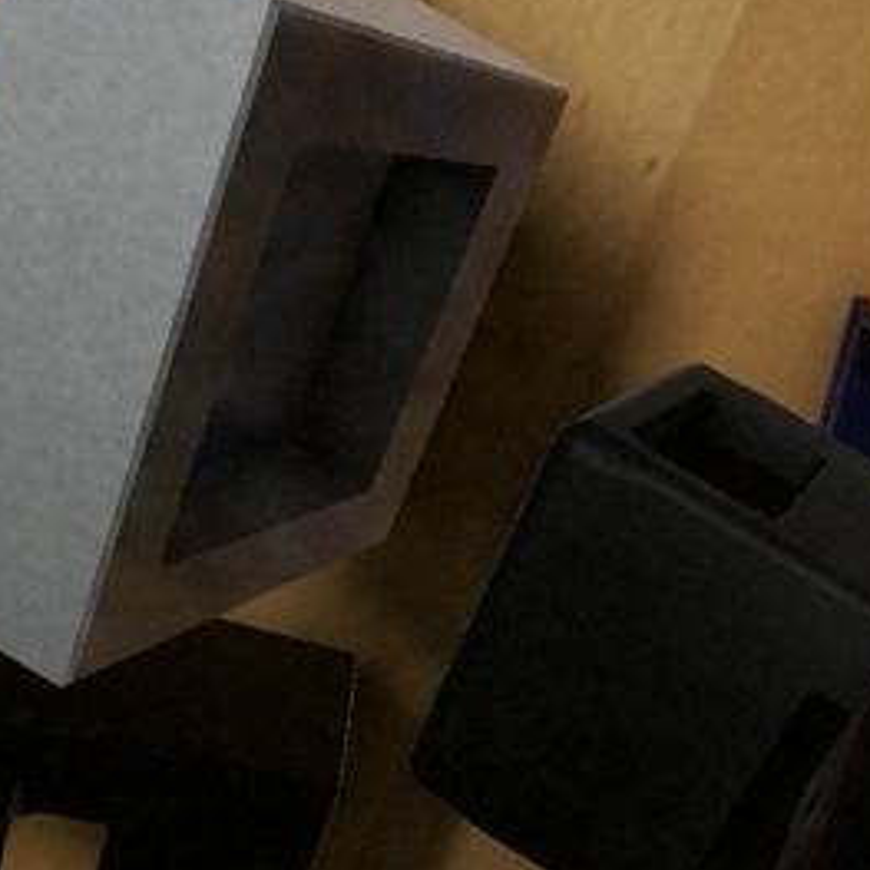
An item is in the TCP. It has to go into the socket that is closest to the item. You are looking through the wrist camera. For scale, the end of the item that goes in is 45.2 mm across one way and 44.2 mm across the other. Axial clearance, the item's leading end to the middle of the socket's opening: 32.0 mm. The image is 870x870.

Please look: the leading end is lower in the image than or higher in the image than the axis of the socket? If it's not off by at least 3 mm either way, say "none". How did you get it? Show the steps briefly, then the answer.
Leading end at [549, 550], socket at [341, 353]
Gap along the axis ≈ 32.0 mm
Pushed straight in, it lands at [307, 406]
Its miss has a component of 63.2 px down in the image
Scale that way ≈ 8.79 px/mm
Offset = 63.2 / 8.79 = 7.2 mm
=> lower

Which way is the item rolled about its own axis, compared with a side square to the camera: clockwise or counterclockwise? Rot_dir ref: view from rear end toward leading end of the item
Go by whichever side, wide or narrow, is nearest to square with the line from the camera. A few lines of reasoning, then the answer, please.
Across its leading end, its midline runs from [478, 699] to [631, 380]
Square to the camera, that would run from [451, 715] to [648, 384]
So it's rolled about 25° counterclockwise
=> counterclockwise

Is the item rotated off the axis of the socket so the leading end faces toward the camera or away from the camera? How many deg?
toward, 1°

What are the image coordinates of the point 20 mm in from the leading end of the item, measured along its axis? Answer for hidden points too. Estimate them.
[700, 641]

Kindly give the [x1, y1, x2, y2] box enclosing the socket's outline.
[157, 140, 499, 571]

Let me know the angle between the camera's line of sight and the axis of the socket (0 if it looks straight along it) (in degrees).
67°

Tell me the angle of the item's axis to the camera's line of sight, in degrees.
79°
